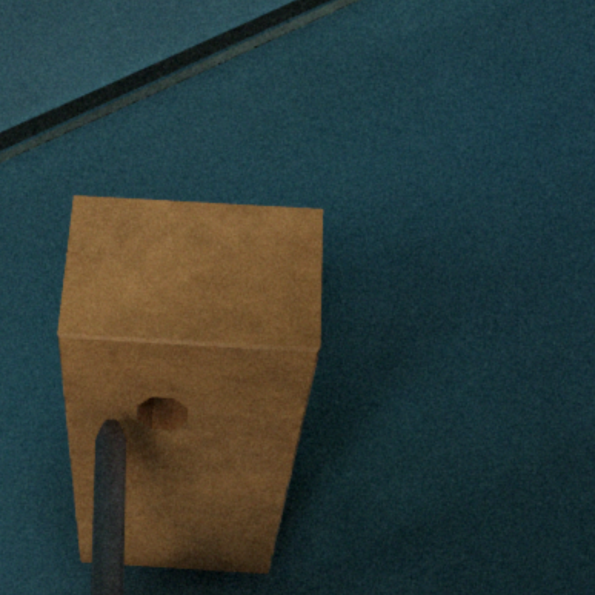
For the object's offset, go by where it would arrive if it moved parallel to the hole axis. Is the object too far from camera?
No

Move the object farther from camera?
Yes

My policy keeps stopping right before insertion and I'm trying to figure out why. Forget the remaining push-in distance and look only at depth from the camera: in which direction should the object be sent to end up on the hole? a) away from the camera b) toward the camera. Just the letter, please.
a

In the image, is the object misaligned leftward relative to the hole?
Yes

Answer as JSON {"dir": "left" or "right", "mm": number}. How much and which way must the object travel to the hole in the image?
{"dir": "right", "mm": 8}

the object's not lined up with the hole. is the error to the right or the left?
to the left

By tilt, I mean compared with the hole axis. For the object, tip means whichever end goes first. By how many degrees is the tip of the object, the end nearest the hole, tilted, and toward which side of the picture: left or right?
3° to the left
